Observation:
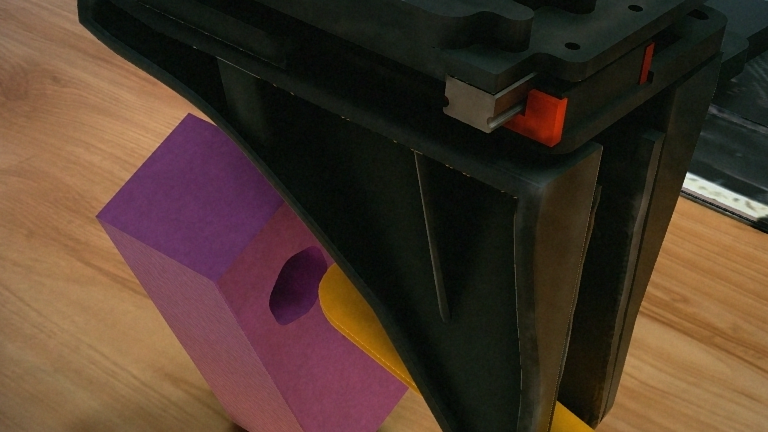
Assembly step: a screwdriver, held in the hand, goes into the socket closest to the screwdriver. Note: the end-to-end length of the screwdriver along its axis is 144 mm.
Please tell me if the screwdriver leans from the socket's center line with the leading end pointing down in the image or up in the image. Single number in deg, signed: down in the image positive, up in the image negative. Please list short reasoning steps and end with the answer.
Leading end at (329, 272)
10 mm back along its center line: (365, 300)
If it were straight, that would be at (366, 291)
The difference has a component of 8.5 px down in the image
At about 4.86 px/mm, that's 8.5 / 4.86 = 1.7 mm
Its back end leans asin(1.7 / 10) = 10° that way, so its leading end points up in the image
Final answer: -10
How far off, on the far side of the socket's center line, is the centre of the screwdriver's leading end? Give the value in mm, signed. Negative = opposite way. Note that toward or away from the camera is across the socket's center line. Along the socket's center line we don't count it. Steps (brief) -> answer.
Leading end at (329, 272), socket at (298, 285)
Gap along the axis ≈ 12.2 mm
Pushed straight in, it lands at (286, 249)
Its miss has a component of 27.5 px toward the camera
Scale that way ≈ 2.55 px/mm
Offset = 27.5 / 2.55 = 10.8 mm
Final answer: -10.8
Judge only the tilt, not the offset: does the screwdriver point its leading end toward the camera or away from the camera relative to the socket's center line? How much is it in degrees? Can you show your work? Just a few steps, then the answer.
Leading end at (329, 272)
10 mm back along its center line: (365, 300)
If it were straight, that would be at (366, 291)
The difference has a component of 5.2 px away from the camera
At about 2.46 px/mm, that's 5.2 / 2.46 = 2.1 mm
Its back end leans asin(2.1 / 10) = 12° that way, so its leading end points toward the camera
Final answer: Toward, 12°
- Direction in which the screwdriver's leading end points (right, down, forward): [-0.75, -0.57, 0.33]
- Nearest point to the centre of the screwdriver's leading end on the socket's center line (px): (341, 308)
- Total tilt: 16°
